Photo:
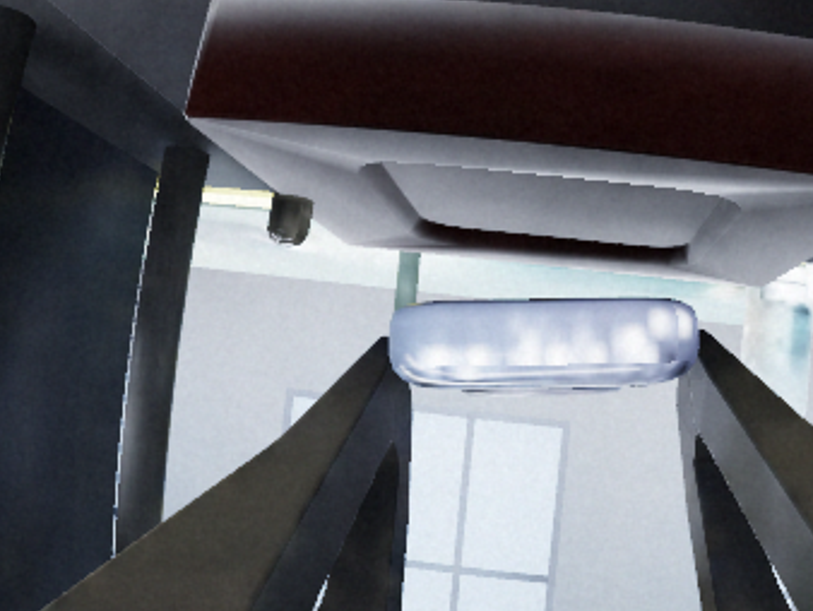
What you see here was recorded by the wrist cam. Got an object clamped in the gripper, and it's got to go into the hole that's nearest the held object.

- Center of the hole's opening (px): (550,223)
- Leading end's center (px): (540,313)
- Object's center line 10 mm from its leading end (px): (542,384)
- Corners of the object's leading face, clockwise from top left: (380,299), (709,293), (650,322), (421,327)
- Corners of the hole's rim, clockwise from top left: (342,157), (755,198), (690,270), (416,242)
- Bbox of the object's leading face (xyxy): [380, 293, 709, 327]
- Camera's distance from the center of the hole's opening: 12.2 cm
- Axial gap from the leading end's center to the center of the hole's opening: 13 mm
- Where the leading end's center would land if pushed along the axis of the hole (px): (550,224)
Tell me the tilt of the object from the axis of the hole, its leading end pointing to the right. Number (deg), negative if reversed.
-7
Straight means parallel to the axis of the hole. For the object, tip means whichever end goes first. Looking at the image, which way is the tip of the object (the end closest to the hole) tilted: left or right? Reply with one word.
left
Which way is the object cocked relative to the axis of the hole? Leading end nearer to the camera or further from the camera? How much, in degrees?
Nearer, 1°
